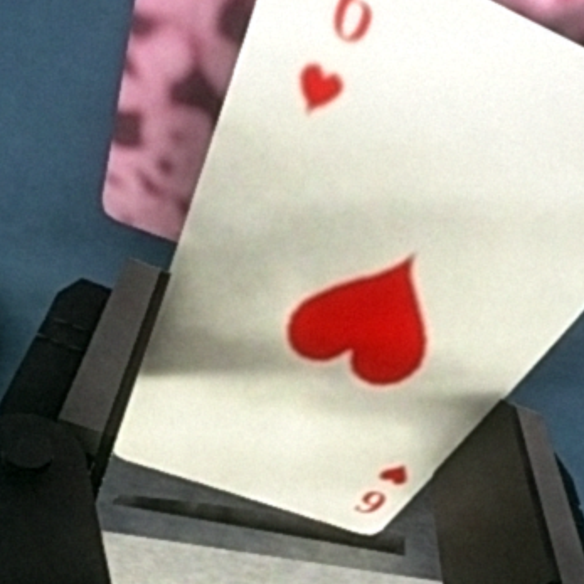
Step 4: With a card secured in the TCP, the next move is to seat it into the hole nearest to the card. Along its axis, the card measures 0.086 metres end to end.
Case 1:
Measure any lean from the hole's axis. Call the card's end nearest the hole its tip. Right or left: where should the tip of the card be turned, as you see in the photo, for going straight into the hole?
right
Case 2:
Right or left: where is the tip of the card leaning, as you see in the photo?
left
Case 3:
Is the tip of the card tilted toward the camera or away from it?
toward
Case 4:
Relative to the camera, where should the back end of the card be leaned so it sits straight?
Toward the camera
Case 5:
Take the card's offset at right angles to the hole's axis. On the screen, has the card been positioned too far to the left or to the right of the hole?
It has been positioned too far to the left.
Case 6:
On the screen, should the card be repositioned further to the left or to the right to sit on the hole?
It should be repositioned further to the right.
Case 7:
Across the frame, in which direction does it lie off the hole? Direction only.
left
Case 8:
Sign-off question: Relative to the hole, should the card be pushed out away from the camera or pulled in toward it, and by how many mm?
In toward the camera, 0.7 mm
